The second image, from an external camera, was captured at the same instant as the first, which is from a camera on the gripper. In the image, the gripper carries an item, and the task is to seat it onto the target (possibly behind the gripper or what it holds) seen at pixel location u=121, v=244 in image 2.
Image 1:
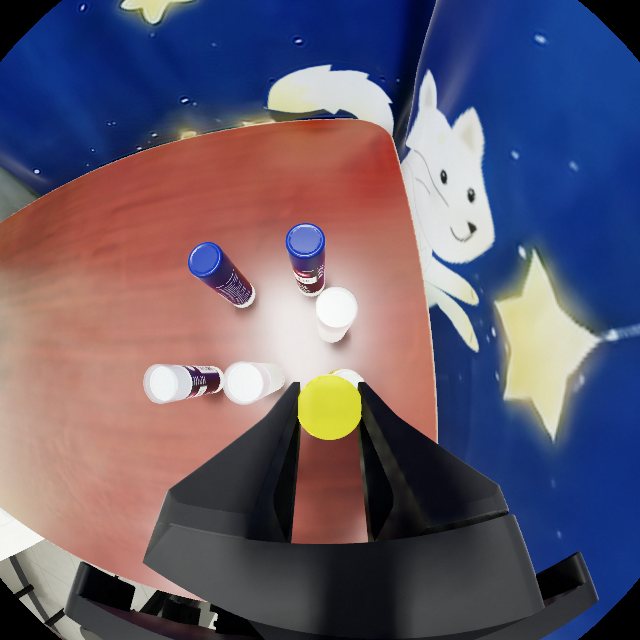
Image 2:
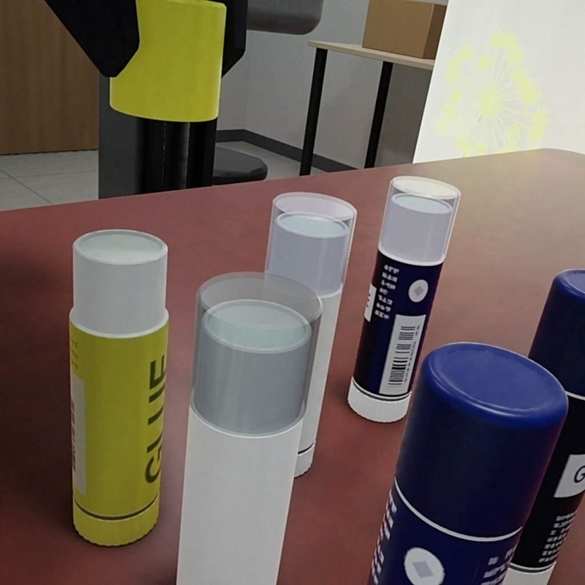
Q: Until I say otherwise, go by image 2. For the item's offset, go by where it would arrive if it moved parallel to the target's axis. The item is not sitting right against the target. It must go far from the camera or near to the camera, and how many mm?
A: Near to the camera, by 7.2 mm.

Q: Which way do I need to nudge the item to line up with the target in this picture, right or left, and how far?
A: Left, 9.3 mm

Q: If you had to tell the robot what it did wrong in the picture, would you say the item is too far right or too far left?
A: I'd say it's too far right.

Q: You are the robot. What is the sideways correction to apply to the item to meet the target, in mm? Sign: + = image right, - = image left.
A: -9.3 mm
